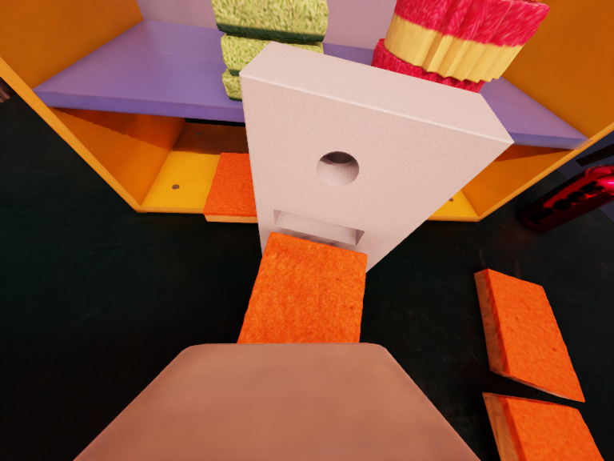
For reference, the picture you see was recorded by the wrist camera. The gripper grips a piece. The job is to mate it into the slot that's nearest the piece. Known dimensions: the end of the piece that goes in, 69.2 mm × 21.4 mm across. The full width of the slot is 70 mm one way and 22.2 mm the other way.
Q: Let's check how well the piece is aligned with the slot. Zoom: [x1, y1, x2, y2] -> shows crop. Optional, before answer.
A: [210, 130, 430, 350]
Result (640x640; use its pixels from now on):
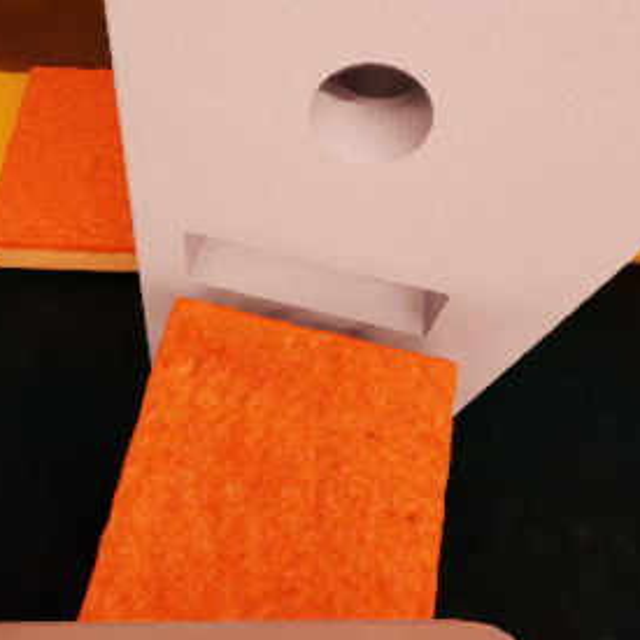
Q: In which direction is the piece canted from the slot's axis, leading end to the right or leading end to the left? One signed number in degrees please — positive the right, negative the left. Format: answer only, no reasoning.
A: 1.3
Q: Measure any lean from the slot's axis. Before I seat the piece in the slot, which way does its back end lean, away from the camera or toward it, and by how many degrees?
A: Away from the camera, by 12.0 degrees.
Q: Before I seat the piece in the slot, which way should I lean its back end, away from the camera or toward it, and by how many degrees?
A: Toward the camera, by 12.0 degrees.
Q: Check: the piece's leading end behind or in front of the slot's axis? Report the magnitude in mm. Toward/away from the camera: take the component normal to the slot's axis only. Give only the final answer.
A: 2 mm in front
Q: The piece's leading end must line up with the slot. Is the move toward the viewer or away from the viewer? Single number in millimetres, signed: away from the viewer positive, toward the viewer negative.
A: 2
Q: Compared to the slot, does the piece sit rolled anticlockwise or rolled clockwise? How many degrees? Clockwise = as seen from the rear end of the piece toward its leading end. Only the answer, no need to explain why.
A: 1.6 degrees clockwise
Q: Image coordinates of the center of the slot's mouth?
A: (312, 287)
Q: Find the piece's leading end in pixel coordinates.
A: (314, 337)
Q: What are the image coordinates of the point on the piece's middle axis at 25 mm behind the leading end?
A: (293, 438)
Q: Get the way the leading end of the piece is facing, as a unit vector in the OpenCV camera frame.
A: [0.22, -0.91, 0.36]
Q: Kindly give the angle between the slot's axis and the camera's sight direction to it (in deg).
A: 55.6
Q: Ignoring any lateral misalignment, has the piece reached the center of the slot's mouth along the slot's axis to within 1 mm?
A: No
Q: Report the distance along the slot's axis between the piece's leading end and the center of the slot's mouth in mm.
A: 16 mm
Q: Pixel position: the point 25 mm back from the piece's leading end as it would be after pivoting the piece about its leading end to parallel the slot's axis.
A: (297, 433)
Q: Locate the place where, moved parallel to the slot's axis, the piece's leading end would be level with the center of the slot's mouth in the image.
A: (324, 286)
